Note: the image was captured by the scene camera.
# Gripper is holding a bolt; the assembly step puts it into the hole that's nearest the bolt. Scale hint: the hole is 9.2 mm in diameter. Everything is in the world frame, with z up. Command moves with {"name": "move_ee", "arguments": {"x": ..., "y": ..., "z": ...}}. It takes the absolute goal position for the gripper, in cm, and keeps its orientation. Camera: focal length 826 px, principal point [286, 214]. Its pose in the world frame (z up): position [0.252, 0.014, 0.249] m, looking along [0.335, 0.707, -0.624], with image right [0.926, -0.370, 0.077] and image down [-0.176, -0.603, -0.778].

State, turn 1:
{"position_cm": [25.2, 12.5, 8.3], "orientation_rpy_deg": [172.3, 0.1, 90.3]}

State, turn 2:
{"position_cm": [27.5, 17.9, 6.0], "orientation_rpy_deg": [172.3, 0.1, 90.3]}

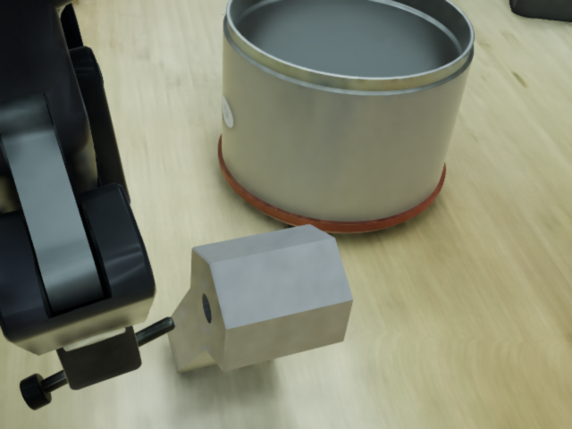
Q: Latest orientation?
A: [172.3, 0.1, 90.3]

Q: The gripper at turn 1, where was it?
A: [25.2, 12.5, 8.3]

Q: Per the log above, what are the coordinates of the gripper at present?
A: [27.5, 17.9, 6.0]
